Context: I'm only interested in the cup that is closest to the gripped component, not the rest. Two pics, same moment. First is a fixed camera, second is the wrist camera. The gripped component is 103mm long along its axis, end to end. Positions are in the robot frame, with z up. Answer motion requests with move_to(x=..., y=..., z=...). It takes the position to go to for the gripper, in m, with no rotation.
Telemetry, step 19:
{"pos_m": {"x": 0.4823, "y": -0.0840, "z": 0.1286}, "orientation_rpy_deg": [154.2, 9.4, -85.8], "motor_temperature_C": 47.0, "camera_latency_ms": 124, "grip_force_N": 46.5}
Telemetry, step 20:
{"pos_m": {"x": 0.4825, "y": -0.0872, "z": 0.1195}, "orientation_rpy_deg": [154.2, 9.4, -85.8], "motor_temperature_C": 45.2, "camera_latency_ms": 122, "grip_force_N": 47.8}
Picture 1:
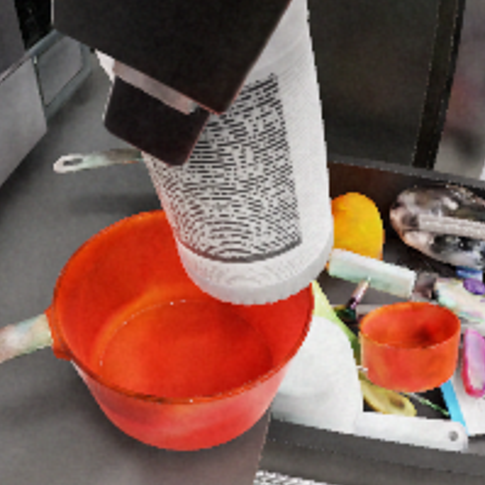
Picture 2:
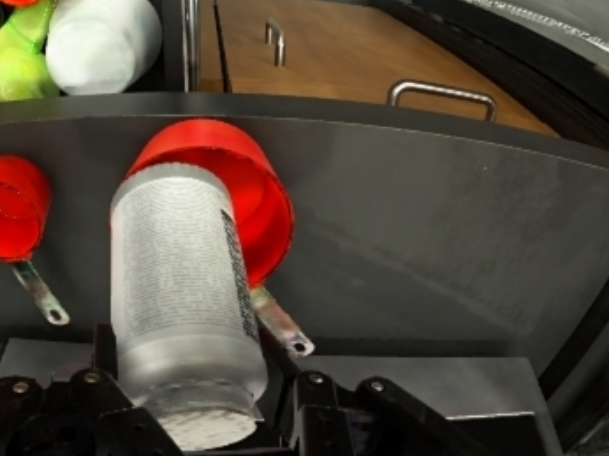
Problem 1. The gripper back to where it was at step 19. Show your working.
Now at {"x": 0.4825, "y": -0.0872, "z": 0.1195}
Move by {"x": -0.0002, "y": 0.0032, "z": 0.0091}
x: 0.4825 - 0.0002 = 0.4823
y: -0.0872 + 0.0032 = -0.0840
z: 0.1195 + 0.0091 = 0.1286
Answer: move_to(x=0.4823, y=-0.0840, z=0.1286)

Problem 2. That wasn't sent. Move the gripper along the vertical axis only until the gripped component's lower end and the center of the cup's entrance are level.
move_to(x=0.4825, y=-0.0872, z=0.1061)

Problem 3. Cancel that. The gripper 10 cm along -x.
move_to(x=0.3825, y=-0.0872, z=0.1195)
